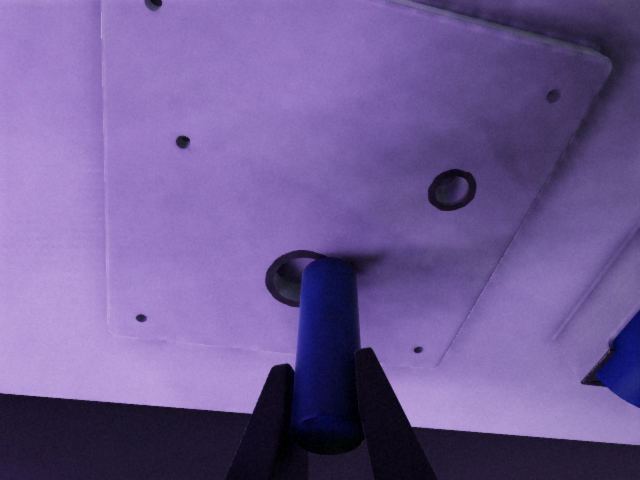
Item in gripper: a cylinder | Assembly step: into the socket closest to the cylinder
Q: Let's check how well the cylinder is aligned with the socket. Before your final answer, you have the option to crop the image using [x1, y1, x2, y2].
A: [220, 140, 520, 440]
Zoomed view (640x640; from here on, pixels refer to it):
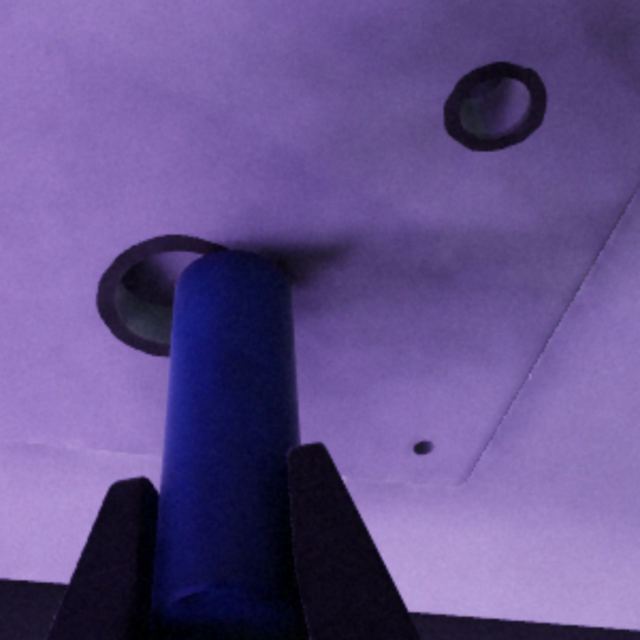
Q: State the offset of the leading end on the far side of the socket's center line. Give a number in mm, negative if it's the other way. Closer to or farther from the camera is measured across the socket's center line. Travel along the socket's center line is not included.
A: -2
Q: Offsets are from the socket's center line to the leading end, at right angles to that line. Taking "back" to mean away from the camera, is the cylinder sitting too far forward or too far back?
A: too far forward
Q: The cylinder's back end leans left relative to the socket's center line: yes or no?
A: Yes
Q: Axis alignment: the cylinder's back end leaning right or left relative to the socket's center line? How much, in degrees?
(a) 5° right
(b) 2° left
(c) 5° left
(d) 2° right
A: c
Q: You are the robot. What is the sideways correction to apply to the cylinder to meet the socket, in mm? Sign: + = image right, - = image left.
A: -8 mm
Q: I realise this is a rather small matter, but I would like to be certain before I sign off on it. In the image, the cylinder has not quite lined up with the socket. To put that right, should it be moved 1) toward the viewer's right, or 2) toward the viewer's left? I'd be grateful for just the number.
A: 2
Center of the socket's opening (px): (177, 299)
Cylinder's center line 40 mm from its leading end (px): (229, 548)
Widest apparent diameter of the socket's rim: 124 px
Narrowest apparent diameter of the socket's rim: 93 px
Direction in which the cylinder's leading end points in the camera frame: [0.03, -0.61, 0.79]
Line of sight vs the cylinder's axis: 42°
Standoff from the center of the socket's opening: 2 mm
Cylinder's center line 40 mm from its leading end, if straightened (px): (264, 546)
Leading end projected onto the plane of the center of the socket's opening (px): (232, 283)
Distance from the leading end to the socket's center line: 8 mm
